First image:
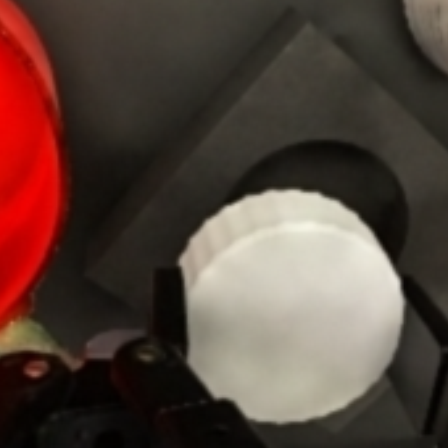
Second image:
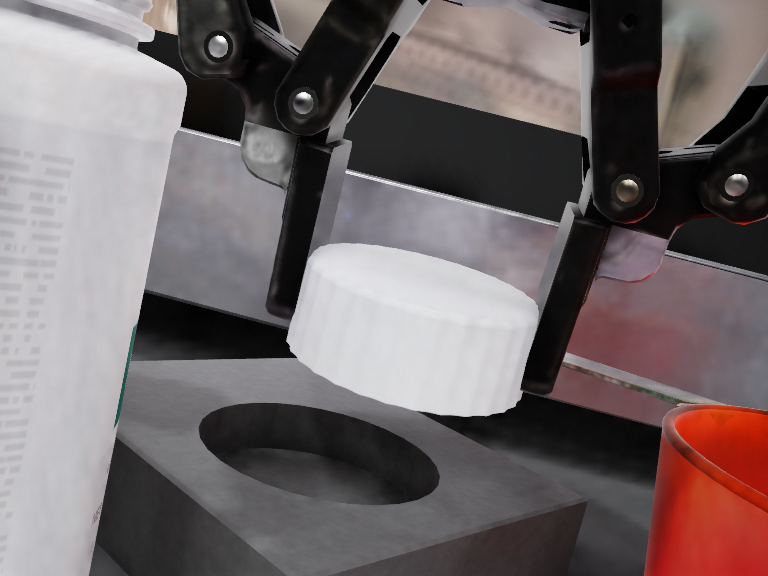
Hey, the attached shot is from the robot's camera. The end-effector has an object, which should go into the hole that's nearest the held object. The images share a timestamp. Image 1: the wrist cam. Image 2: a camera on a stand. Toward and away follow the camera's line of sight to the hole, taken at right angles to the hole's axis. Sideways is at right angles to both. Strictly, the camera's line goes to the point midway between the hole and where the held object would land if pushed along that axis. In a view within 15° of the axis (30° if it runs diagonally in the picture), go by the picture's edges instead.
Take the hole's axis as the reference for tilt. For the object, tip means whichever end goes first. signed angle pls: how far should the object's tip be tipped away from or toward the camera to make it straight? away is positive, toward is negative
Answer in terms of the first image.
-5°
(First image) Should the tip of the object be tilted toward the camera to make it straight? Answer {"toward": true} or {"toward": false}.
{"toward": true}
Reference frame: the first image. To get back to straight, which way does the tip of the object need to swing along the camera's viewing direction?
Toward the camera
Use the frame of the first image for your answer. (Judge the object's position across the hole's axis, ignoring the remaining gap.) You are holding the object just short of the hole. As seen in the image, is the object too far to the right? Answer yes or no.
No
